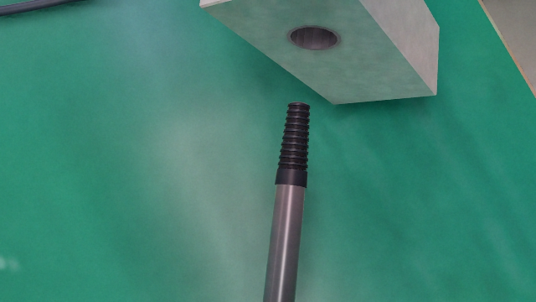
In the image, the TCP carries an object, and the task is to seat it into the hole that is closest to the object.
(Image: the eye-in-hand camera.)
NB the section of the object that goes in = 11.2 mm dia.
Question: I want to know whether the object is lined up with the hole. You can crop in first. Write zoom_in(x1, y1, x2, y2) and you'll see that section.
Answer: zoom_in(170, 10, 380, 220)
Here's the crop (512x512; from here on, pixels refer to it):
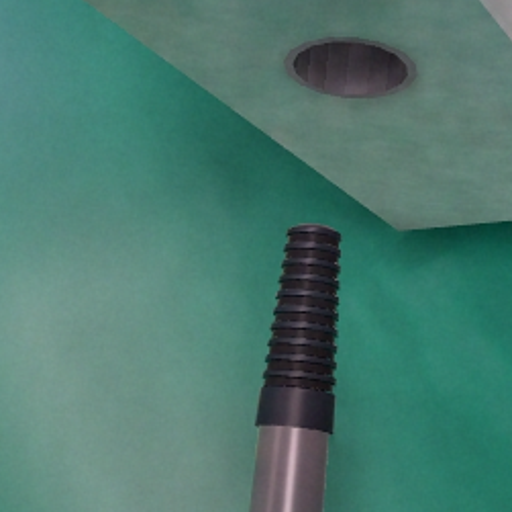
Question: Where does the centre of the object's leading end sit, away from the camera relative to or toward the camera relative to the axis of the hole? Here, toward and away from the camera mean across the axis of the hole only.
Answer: Away
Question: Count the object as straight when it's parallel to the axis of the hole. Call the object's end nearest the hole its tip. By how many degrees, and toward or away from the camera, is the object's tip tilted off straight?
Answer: 4.5 degrees, toward the camera.
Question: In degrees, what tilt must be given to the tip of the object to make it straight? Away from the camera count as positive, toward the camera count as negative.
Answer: +4.5°
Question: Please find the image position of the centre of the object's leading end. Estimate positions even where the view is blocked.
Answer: (314, 228)
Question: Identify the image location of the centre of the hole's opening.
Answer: (350, 69)
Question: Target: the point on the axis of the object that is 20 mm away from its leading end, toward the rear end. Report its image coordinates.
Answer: (301, 357)
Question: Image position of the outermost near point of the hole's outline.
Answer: (353, 41)
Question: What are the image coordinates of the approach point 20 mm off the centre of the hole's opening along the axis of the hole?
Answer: (337, 195)
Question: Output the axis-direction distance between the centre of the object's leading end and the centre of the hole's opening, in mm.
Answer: 23 mm
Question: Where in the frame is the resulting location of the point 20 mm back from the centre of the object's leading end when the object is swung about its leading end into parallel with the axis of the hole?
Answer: (301, 355)
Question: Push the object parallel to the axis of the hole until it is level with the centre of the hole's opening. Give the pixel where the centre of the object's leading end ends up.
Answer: (329, 92)
